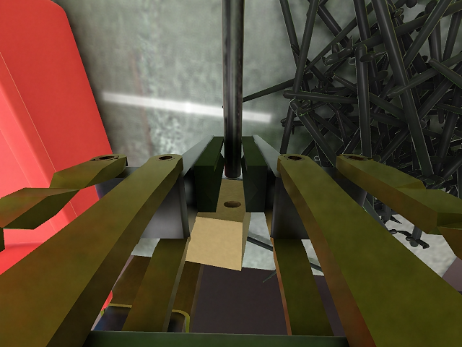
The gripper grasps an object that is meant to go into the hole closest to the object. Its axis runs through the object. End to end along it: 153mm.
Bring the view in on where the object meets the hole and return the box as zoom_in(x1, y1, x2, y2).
zoom_in(160, 100, 290, 230)
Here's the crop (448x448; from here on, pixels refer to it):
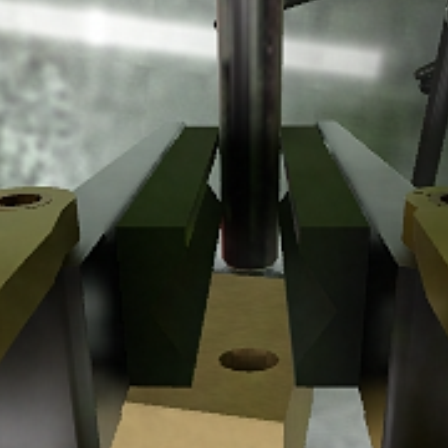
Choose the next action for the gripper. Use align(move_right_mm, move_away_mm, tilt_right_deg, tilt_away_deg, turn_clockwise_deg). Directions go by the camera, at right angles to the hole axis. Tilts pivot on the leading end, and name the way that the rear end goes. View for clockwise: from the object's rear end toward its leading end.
align(-0.1, 1.5, 0, 3, 0)
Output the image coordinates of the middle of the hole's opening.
(248, 359)
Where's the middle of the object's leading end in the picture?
(249, 264)
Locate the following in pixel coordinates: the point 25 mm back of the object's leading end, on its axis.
(250, 154)
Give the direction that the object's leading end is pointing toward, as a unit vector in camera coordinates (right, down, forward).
[0.00, 0.91, 0.41]
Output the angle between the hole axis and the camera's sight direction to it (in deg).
59.5
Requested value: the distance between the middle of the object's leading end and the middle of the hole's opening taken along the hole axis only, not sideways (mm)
25.3
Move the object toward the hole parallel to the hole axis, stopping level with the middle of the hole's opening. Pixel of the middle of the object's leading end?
(249, 362)
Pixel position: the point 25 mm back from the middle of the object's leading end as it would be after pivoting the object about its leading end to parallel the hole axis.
(250, 152)
